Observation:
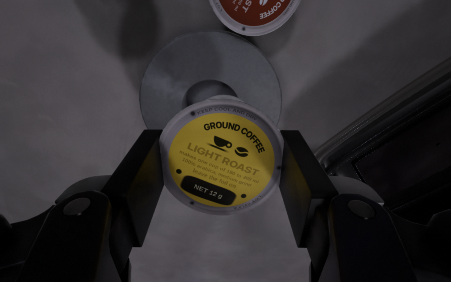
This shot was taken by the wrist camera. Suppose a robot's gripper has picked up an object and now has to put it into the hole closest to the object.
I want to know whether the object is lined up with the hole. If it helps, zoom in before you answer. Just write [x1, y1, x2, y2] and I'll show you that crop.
[140, 70, 300, 230]
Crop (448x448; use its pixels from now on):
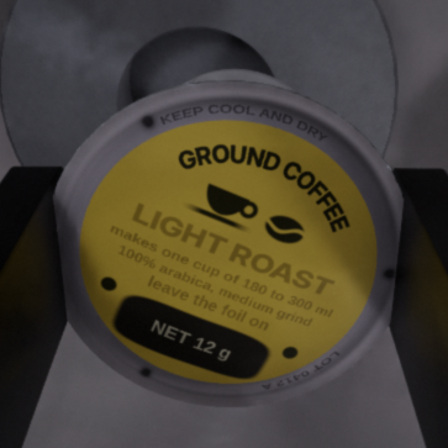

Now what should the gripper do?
Tilt the object's tail end 5° to the far side, pivoting on its leading end. Move the object 9.0 mm left and 1.1 mm to the far side. Then slide it straight in.
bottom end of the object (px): (234, 158)
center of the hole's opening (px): (198, 109)
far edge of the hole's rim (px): (193, 183)
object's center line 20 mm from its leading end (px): (232, 195)
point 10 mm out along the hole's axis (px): (196, 124)
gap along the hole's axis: 29.8 mm
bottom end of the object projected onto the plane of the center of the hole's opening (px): (235, 109)
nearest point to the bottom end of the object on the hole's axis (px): (190, 158)
